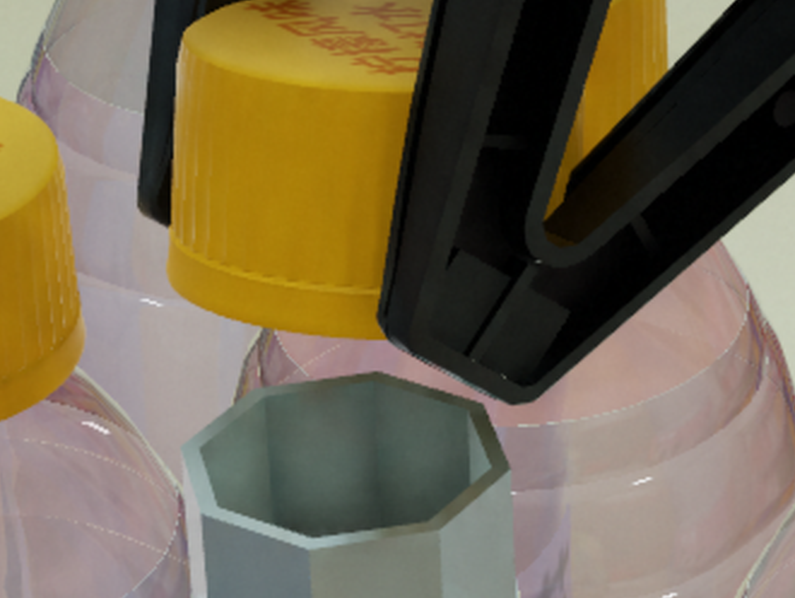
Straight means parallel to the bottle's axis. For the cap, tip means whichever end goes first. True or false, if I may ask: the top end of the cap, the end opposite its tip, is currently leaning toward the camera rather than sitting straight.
False
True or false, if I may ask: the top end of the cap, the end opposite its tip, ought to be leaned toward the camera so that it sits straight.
True
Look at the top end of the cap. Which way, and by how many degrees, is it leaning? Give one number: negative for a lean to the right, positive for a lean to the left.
-5°
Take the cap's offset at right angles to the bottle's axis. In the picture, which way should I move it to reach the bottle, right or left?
left
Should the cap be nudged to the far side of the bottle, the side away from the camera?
No
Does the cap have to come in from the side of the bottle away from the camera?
Yes
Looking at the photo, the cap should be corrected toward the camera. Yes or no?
Yes
